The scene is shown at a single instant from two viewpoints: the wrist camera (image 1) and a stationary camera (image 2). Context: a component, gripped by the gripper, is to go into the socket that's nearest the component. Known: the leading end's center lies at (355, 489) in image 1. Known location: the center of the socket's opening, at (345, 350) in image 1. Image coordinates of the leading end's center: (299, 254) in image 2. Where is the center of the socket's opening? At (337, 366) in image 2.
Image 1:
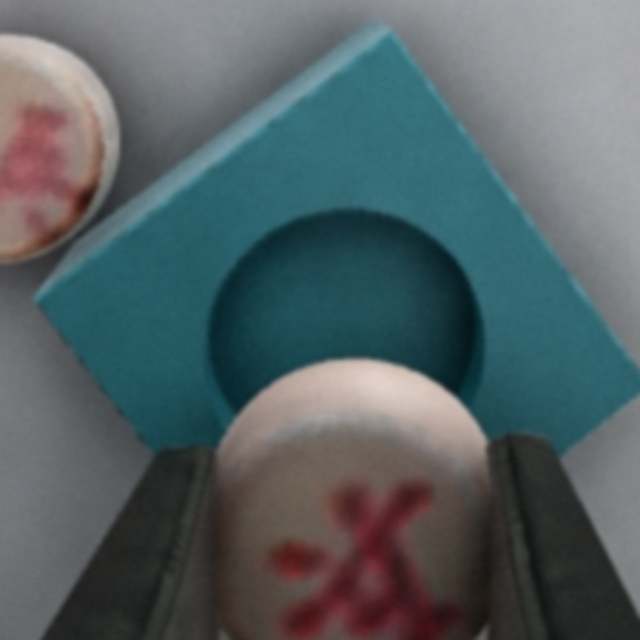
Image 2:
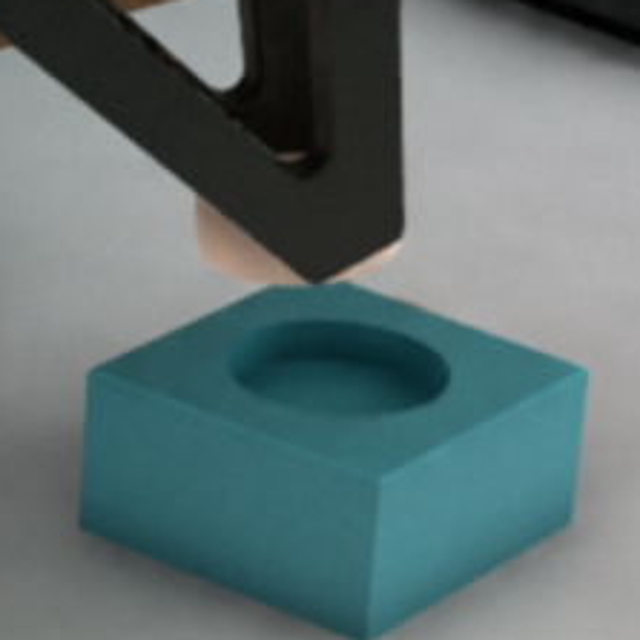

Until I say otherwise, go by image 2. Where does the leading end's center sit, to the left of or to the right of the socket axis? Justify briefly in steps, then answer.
Leading end at (299, 254), socket at (337, 366)
Gap along the axis ≈ 16.5 mm
Pushed straight in, it lands at (290, 369)
Its miss has a component of 47.3 px to the left
Scale that way ≈ 7.59 px/mm
Offset = 47.3 / 7.59 = 6.2 mm
Answer: Left

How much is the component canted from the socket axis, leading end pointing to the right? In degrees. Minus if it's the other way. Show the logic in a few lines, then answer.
Leading end at (299, 254)
10 mm back along its center line: (296, 181)
If it were straight, that would be at (305, 183)
The difference has a component of 8.6 px to the left
At about 7.77 px/mm, that's 8.6 / 7.77 = 1.1 mm
Its back end leans asin(1.1 / 10) = 6° that way, so its leading end points to the right
Answer: 6

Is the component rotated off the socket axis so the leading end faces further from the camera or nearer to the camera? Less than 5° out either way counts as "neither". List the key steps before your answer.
If it were straight, the component would be seen about 67° from end-on
It's seen about 70° from end-on
Its back end leans 70 - 67 = 3° further from the camera, so its leading end points nearer to the camera
Answer: neither

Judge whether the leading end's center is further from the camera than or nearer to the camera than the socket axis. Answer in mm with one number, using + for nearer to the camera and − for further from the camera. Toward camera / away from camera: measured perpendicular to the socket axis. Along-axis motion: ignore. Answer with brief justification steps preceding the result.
Image 2: leading end at (299, 254), socket at (337, 366)
Image 1: leading end at (355, 489), socket at (345, 350)
Let g be the gap along the axis, d the offset away from image 2's camera, and s the offset to the right in image 2
s ≈ -6.2 mm
In image 2 it looks 14.1 mm out along the axis: 0.91 g + 0.41 d = 14.1
In image 1 it looks -0.8 mm across the axis (right is positive): -0.89 d + 0.45 s = -0.8
Solving: g = 16.5 mm, d = -2.2 mm
Answer: 2.2

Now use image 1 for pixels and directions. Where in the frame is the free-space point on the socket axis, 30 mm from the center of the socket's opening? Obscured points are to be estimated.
(364, 490)

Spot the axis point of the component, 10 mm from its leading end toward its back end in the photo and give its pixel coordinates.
(352, 560)

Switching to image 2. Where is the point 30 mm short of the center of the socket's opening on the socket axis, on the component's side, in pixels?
(356, 155)

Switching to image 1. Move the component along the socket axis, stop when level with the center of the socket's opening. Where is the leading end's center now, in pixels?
(346, 412)

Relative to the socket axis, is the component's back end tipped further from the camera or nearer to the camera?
Further

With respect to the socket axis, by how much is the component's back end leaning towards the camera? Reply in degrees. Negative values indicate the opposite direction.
-5
